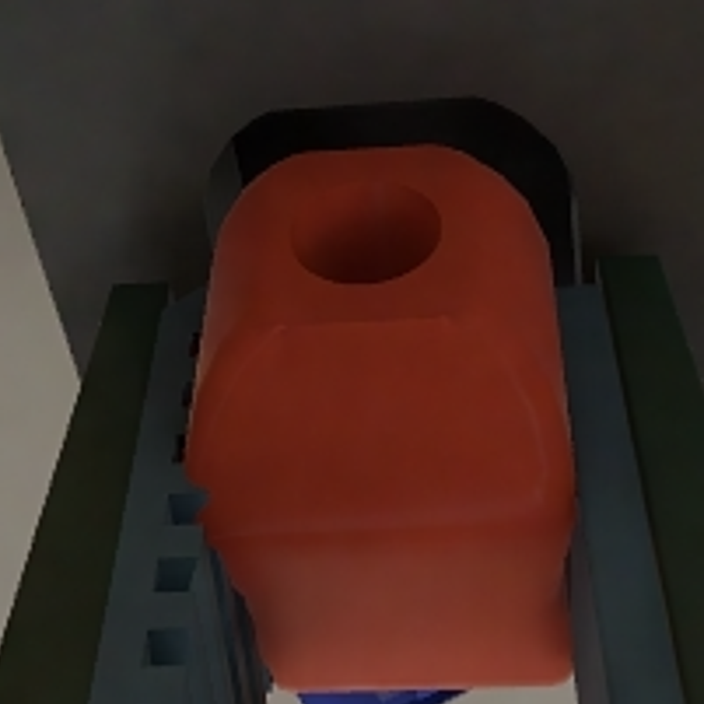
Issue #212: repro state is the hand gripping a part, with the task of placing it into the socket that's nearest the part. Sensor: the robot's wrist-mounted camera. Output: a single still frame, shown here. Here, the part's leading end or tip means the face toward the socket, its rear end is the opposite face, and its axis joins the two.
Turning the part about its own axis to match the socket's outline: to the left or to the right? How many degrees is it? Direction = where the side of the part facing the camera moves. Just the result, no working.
1.1° left
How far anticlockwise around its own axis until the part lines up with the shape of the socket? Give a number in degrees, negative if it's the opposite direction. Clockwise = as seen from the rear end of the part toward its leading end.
1.1
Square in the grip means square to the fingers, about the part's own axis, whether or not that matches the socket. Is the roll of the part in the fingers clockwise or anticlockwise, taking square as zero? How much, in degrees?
0.9° anticlockwise
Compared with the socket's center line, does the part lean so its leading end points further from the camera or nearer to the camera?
Further
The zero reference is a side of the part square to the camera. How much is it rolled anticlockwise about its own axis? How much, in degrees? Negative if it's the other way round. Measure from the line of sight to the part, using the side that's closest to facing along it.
5.5
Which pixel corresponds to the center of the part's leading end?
(396, 370)
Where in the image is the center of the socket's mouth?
(407, 330)
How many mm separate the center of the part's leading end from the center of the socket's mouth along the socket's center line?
2.8 mm
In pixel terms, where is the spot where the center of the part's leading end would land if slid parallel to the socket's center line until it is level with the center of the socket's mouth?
(396, 335)
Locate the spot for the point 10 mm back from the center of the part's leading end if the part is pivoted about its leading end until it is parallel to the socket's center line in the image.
(394, 511)
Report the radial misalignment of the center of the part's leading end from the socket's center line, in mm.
0.8
